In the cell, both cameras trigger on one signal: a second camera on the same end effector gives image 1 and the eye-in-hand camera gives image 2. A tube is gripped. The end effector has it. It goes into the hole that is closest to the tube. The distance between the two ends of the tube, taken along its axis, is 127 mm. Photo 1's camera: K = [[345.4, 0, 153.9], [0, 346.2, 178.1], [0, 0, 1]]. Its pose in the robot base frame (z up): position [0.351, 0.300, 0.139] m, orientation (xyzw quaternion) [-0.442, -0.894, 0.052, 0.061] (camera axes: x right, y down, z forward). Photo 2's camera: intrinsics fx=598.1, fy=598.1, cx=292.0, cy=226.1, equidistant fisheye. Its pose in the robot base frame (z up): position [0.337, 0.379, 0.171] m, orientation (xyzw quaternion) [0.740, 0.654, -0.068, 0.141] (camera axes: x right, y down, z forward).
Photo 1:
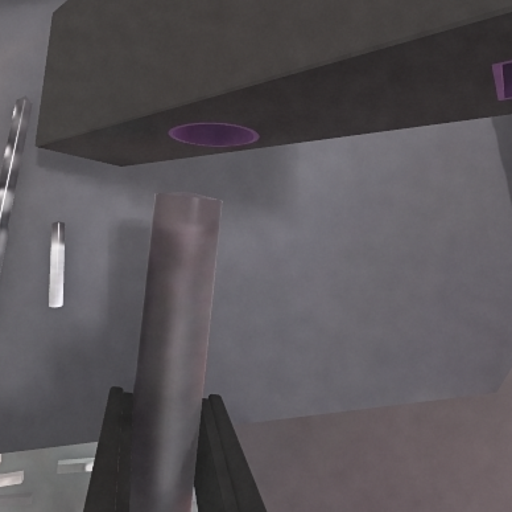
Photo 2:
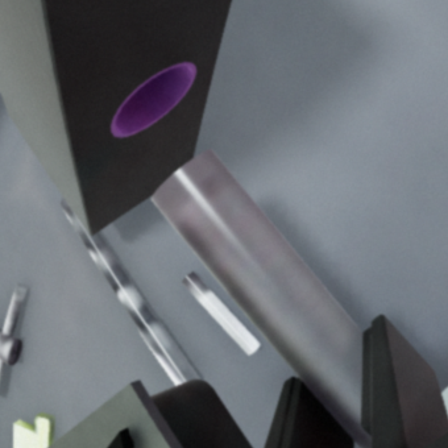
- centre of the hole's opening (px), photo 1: (213, 136)
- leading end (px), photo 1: (189, 192)
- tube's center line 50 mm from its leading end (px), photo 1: (171, 356)
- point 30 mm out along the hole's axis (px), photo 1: (207, 230)
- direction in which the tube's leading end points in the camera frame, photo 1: [0.11, -0.99, 0.04]
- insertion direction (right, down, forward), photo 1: [0.08, -0.99, 0.15]
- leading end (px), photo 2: (178, 170)
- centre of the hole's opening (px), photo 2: (154, 101)
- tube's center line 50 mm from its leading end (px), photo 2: (300, 319)
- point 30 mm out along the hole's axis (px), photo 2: (222, 187)
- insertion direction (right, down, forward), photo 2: [-0.63, -0.77, 0.09]
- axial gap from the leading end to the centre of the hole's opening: 18.7 mm
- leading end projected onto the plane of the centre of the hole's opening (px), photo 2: (137, 118)
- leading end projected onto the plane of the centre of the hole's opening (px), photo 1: (192, 133)
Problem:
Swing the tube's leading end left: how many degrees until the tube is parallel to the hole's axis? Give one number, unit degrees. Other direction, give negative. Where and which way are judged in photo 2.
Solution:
-1
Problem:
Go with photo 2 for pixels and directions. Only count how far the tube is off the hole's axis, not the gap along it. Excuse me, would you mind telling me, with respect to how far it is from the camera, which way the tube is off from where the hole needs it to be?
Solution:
Too far from the camera
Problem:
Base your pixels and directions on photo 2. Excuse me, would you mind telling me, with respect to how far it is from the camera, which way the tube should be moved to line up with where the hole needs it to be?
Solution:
Nearer the camera
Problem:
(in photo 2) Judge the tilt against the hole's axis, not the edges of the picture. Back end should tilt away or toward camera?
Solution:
toward
